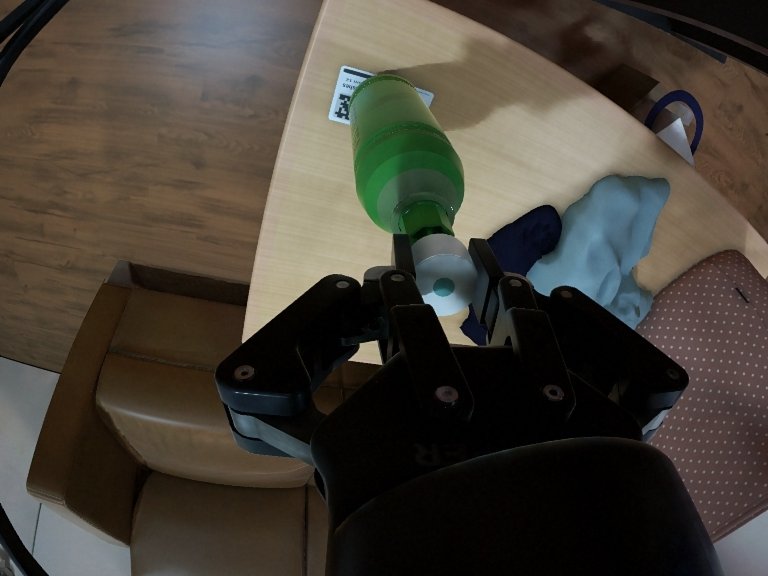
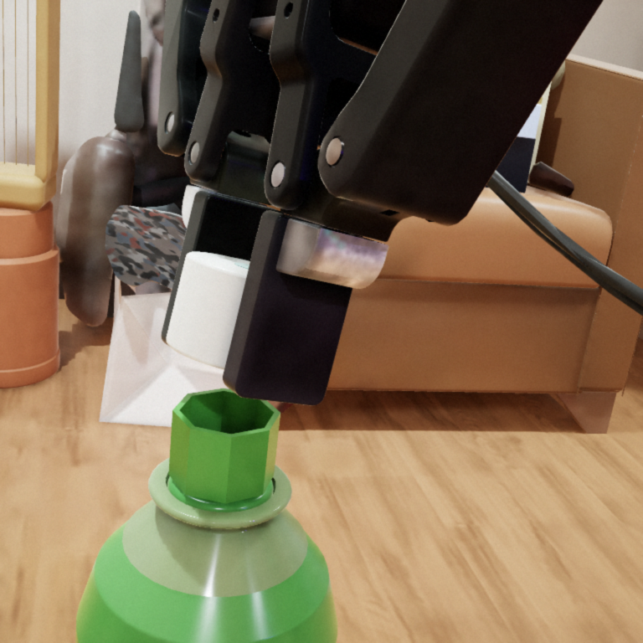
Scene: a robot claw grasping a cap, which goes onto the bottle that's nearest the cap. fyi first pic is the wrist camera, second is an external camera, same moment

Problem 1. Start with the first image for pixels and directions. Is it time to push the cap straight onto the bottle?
Not yet. Swing the cap's tail end 14° farther from the camera, pivoting on its leading end. Then guide it straight on.
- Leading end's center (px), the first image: (437, 263)
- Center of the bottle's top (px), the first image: (430, 243)
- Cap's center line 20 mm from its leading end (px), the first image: (443, 286)
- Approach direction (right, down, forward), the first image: [-0.11, -0.70, 0.70]
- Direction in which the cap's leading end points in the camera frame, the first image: [-0.02, -0.53, 0.85]
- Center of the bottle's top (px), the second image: (227, 411)
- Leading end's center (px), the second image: (231, 357)
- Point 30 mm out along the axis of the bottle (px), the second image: (237, 288)
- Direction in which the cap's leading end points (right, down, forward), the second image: [-0.26, 0.96, 0.14]
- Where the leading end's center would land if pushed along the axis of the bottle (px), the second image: (226, 412)
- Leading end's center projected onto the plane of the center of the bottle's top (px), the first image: (431, 244)
